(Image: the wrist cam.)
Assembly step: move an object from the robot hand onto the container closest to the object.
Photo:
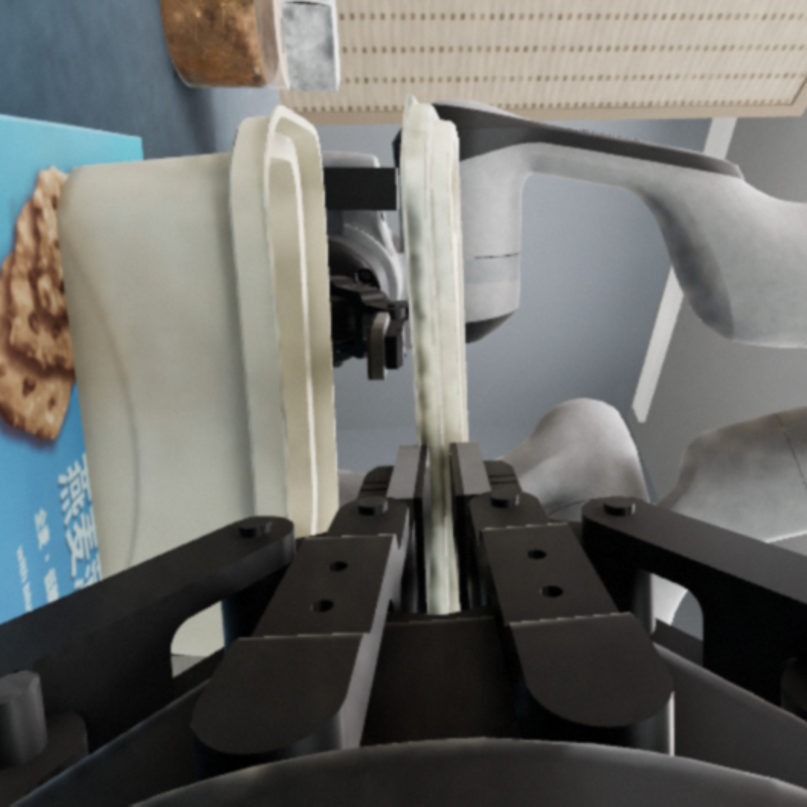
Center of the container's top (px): [315, 386]
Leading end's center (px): [430, 406]
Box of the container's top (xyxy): [263, 89, 340, 758]
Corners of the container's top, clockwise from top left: [263, 89], [322, 131], [340, 530], [303, 758]
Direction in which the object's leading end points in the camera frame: [-1.00, 0.03, 0.00]
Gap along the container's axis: 38.9 mm
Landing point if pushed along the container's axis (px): [309, 411]

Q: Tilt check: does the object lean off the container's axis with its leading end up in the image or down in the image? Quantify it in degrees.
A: Up, 0.4°

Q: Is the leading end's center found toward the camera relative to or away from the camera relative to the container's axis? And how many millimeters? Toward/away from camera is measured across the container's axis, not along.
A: Hard to tell from this view: somewhere between 26.0 mm toward and 8.0 mm toward. A closer look or another angle would help.

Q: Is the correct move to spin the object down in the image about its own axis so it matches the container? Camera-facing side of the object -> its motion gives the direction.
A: Yes

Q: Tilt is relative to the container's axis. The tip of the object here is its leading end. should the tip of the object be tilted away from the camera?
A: no

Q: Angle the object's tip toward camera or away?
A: toward
